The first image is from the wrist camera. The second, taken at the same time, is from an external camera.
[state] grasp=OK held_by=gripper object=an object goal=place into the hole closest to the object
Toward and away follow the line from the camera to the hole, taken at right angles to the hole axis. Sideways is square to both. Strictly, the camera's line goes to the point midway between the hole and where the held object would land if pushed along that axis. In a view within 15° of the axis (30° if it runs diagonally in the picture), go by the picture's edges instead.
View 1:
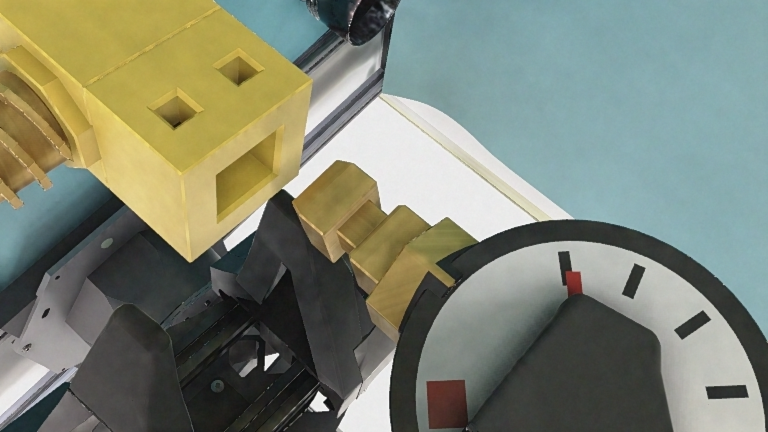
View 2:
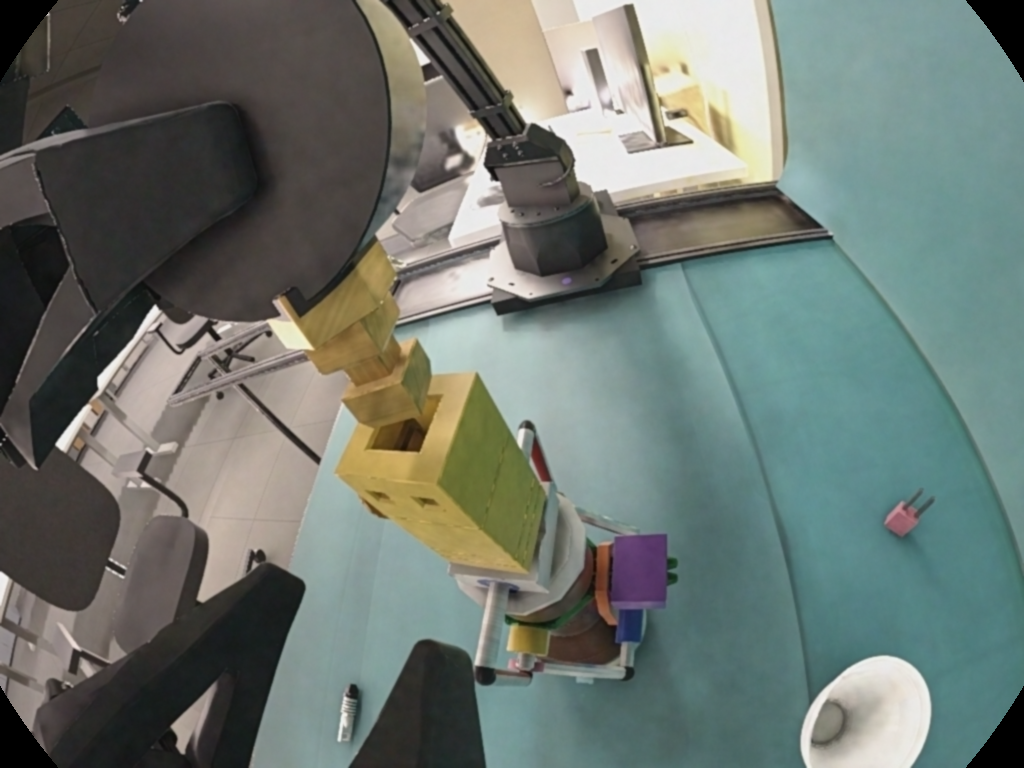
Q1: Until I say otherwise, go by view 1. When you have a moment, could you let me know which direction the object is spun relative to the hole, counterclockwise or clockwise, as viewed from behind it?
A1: Counterclockwise
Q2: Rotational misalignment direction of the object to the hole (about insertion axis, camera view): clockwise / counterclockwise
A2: counterclockwise
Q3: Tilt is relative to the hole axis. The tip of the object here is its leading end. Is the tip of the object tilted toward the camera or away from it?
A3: away
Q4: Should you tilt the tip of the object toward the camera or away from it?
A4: toward
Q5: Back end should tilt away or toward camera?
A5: away
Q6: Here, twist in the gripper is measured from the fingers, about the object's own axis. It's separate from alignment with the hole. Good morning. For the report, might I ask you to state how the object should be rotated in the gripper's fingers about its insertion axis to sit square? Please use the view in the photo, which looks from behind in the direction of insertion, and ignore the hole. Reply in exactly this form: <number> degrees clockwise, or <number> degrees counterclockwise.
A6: 8 degrees clockwise
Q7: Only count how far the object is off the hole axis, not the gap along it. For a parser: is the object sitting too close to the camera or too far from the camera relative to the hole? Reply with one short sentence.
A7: It is too far from the camera.
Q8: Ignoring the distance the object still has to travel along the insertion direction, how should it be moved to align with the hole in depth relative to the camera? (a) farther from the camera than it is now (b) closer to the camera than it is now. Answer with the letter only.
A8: b
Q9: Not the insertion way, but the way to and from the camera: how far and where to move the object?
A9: 5.1 mm closer to the camera
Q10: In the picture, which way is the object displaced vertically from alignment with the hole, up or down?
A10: Up
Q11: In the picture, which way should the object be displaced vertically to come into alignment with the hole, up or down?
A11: Down
